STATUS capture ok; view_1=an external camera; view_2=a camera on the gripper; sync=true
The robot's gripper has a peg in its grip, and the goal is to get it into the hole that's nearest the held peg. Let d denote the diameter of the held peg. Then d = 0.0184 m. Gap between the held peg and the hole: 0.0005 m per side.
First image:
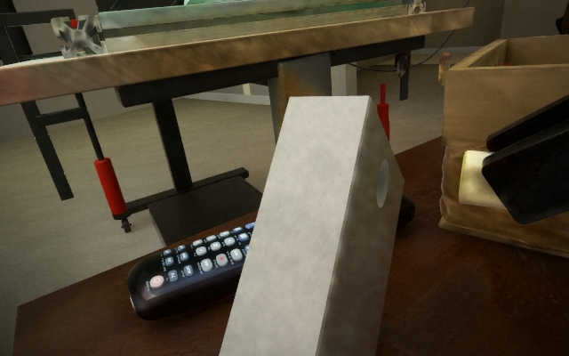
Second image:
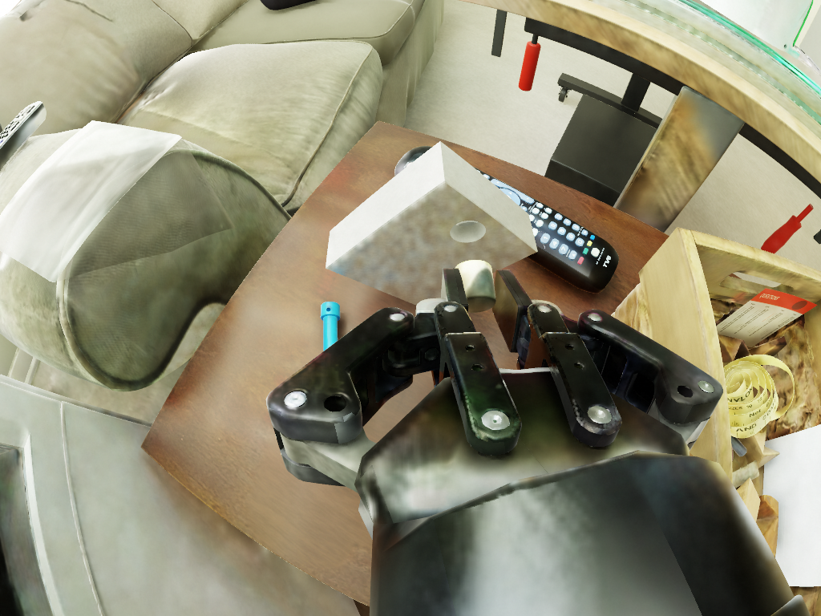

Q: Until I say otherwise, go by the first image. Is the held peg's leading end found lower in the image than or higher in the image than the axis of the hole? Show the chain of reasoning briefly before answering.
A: Leading end at [461, 176], hole at [383, 183]
Gap along the axis ≈ 27.3 mm
Pushed straight in, it lands at [382, 169]
Its miss has a component of 13.9 px up in the image
Scale that way ≈ 2.55 px/mm
Offset = 13.9 / 2.55 = 5.5 mm
=> higher
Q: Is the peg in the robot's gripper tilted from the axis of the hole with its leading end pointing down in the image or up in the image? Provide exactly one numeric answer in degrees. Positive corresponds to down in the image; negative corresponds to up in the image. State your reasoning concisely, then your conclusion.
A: Leading end at [461, 176]
10 mm back along its center line: [494, 179]
If it were straight, that would be at [494, 179]
The difference has a component of 0.6 px down in the image
At about 2.99 px/mm, that's 0.6 / 2.99 = 0.2 mm
Its rear end leans asin(0.2 / 10) = 1° that way, so its leading end points up in the image
=> -1
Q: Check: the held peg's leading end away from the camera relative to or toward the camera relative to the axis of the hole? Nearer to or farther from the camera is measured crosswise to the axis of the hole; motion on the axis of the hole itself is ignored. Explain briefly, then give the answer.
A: The first image: leading end at [461, 176], hole at [383, 183]
The second image: leading end at [472, 268], hole at [467, 232]
Let g be the gap along the axis, d the offset away from the first image's camera, and s the offset downward in the first image
s ≈ -5.4 mm
In the first image it looks 25.8 mm out along the axis: 0.98 g + 0.22 d = 25.8
In the second image it looks 0.0 mm across the axis (right is positive): 0.81 d - 0.59 s = 0.0
Solving: g = 27.2 mm, d = -3.9 mm
=> toward
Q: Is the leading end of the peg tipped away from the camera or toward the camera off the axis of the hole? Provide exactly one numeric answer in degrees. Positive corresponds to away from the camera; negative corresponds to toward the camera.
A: -1
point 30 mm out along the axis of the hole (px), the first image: [468, 192]
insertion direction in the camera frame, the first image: [-0.87, -0.10, 0.48]
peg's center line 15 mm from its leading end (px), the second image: [475, 296]
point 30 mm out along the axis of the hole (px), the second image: [473, 280]
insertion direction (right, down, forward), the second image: [-0.02, -0.90, 0.44]
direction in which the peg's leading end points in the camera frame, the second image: [-0.02, -0.91, 0.42]
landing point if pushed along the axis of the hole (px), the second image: [467, 224]
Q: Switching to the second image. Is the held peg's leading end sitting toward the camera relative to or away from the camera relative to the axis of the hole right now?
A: toward
